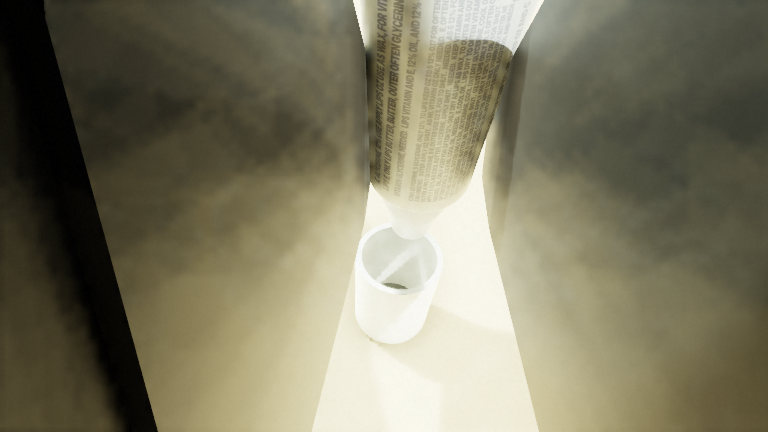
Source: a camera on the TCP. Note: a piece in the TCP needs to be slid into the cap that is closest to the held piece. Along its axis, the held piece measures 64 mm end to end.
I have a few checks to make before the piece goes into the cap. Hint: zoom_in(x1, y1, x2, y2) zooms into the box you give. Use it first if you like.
zoom_in(220, 60, 580, 420)
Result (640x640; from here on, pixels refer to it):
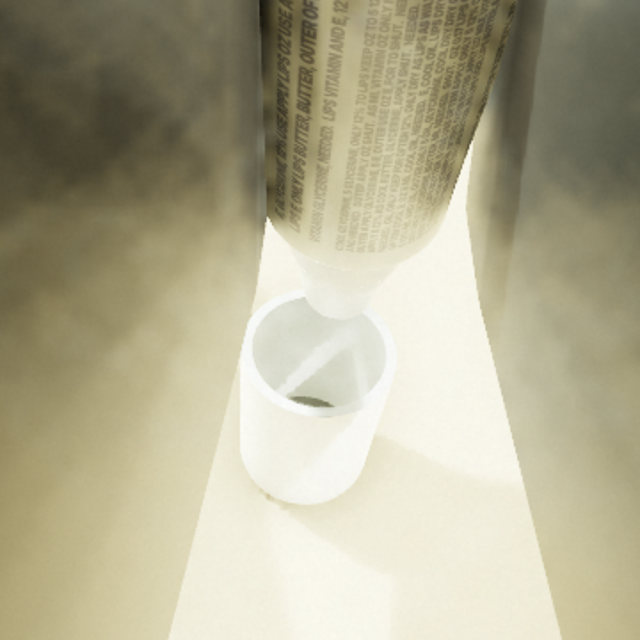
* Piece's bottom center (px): (338, 291)
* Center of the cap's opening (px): (319, 350)
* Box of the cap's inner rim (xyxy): [252, 297, 385, 406]
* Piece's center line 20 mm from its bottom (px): (361, 162)
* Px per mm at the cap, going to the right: 10.4
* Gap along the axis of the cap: 3.8 mm
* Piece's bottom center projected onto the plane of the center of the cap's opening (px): (333, 314)
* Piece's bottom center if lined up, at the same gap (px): (323, 327)
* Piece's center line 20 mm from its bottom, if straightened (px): (367, 141)

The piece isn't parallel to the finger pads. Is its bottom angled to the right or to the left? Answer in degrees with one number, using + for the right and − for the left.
-3

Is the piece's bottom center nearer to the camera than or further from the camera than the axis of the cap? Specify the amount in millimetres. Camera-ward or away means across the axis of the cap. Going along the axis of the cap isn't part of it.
4.5 mm further

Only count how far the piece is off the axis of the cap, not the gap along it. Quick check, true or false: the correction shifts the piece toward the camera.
True

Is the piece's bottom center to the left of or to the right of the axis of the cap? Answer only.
Right

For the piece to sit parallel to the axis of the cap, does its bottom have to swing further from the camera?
No

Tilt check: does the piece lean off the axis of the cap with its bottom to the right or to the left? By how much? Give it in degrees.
1 degree right

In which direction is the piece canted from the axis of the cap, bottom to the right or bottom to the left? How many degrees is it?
1 degree right
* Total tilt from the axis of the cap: 7 degrees
